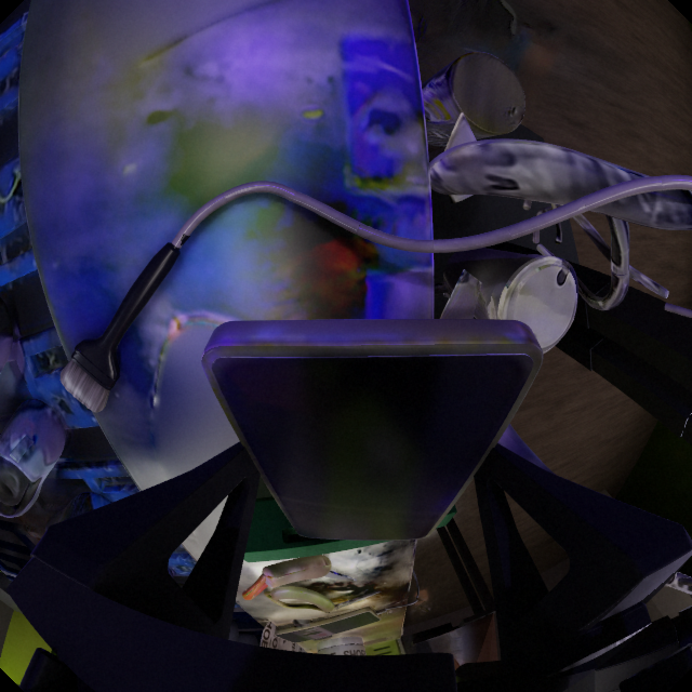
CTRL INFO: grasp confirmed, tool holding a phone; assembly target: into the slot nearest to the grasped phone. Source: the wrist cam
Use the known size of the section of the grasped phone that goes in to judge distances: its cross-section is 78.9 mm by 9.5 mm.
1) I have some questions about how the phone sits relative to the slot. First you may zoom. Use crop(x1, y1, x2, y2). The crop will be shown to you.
crop(130, 190, 540, 600)
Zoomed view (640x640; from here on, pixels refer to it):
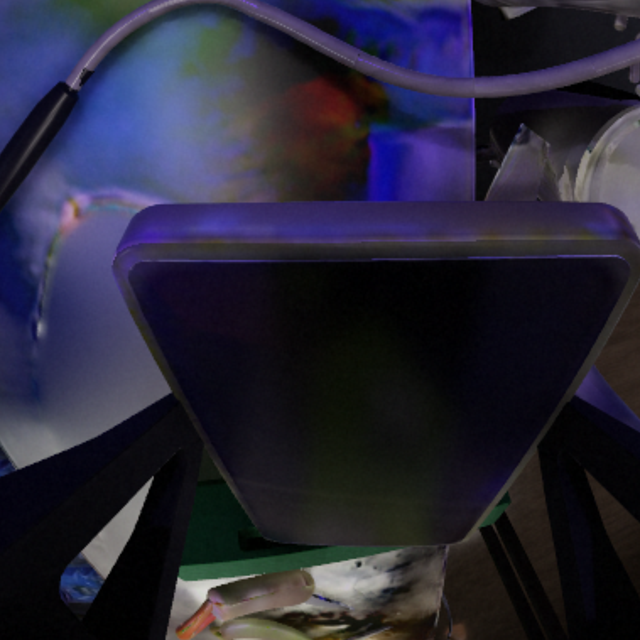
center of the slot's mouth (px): [336, 525]
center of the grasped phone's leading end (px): [365, 536]
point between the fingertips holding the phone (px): [372, 413]
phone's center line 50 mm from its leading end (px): [368, 498]
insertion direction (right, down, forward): [0.04, 0.73, 0.69]
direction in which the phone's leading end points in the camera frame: [0.03, 0.73, 0.68]
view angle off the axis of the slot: 15°

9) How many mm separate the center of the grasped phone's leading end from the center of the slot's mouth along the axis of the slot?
Hard to tell at this size: probably 0 to 13 mm. A closer look would settle it.
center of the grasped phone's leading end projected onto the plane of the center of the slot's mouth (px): [365, 536]

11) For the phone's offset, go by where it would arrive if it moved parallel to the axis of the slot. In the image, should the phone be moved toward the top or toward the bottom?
Top

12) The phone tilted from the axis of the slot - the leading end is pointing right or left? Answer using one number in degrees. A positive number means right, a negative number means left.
-1

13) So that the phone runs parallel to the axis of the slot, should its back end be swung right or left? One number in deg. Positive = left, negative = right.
1

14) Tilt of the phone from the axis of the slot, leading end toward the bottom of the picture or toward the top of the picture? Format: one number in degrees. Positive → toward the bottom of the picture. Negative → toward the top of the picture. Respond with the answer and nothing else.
1

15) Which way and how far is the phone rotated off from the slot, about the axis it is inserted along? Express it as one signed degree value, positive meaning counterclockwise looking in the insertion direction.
-14°

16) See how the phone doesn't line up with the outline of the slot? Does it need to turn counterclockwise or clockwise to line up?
counterclockwise

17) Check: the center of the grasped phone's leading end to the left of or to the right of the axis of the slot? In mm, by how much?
right, 11 mm

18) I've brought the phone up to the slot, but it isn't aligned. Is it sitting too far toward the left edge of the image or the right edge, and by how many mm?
The right edge, 11 mm
